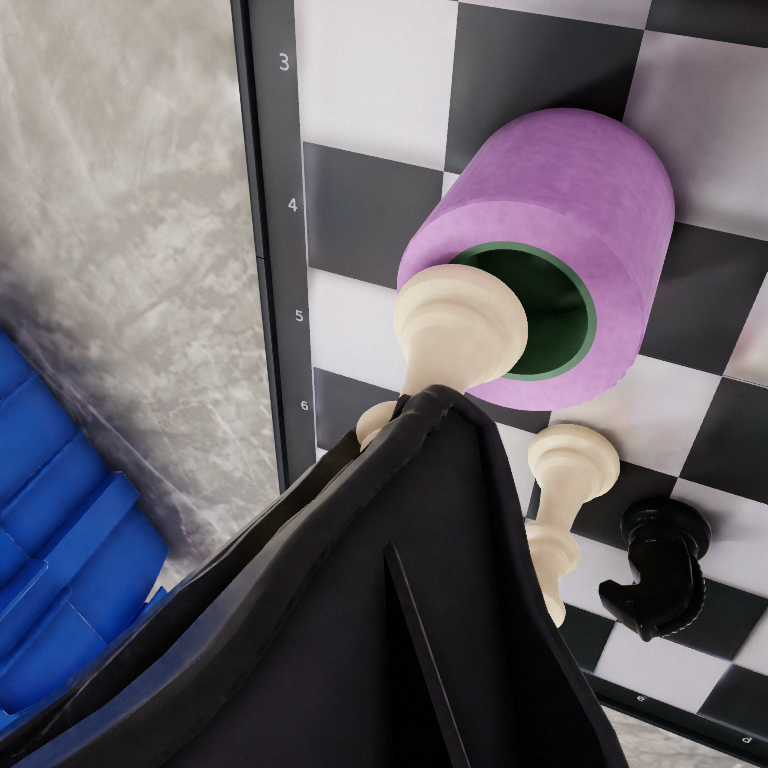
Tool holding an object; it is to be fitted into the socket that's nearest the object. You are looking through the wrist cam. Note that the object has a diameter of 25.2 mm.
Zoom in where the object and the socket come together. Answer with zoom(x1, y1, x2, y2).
zoom(230, 120, 650, 540)
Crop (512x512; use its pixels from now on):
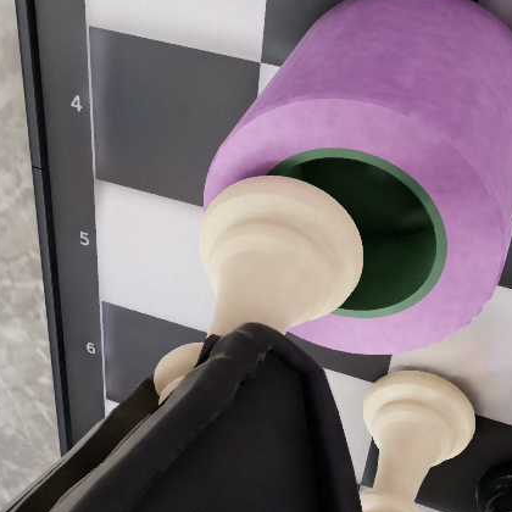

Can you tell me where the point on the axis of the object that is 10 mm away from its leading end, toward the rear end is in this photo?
(265, 283)

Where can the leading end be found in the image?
(283, 242)

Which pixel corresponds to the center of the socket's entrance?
(344, 238)

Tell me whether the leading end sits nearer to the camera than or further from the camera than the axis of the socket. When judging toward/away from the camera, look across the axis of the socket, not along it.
Further

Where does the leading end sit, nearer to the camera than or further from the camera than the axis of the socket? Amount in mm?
4.8 mm further

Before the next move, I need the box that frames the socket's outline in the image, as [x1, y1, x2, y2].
[258, 157, 436, 310]

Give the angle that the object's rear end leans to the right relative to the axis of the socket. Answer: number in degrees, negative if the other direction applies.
4

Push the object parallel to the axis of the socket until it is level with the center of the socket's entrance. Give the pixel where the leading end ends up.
(286, 236)
